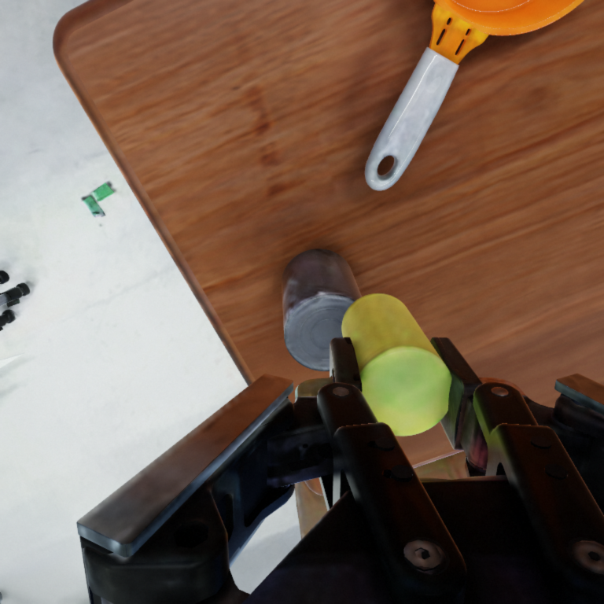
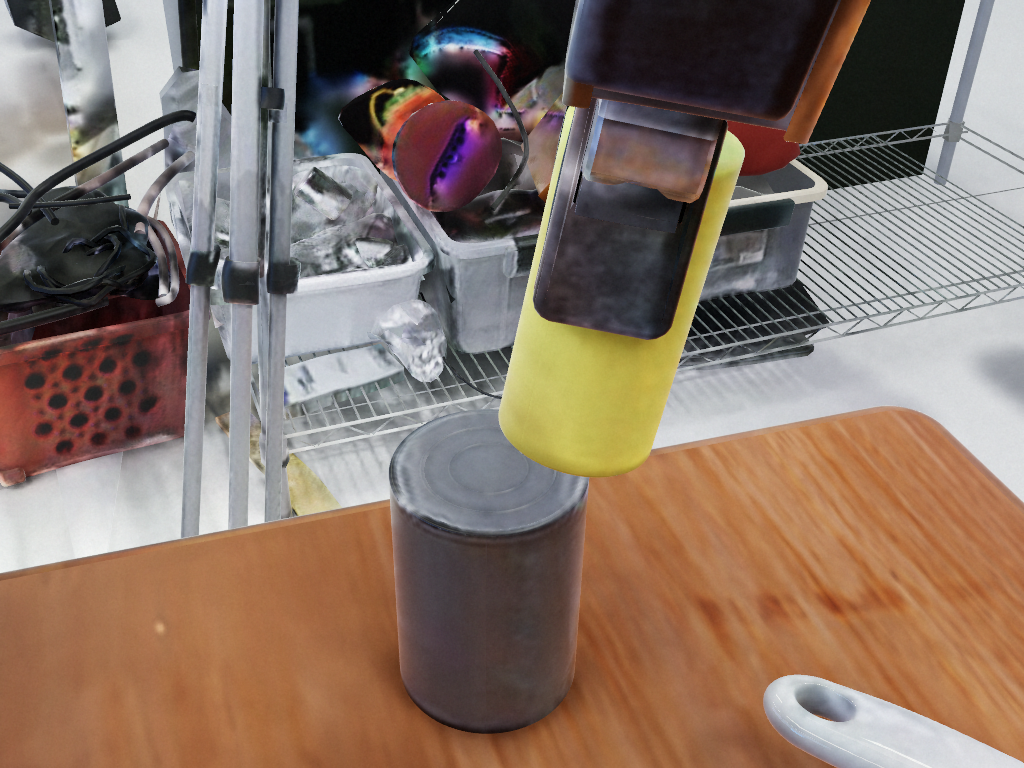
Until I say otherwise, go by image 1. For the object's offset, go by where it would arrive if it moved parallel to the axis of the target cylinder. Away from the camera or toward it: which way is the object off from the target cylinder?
toward

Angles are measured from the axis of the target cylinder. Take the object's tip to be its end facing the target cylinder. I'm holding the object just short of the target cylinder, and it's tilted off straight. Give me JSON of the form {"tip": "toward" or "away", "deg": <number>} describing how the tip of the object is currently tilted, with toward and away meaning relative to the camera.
{"tip": "away", "deg": 10}

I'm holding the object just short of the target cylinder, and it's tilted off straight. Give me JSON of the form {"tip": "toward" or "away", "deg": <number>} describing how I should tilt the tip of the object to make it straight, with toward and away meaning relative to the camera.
{"tip": "toward", "deg": 10}

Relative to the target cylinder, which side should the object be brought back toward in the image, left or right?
Left

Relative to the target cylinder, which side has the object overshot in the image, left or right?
Right
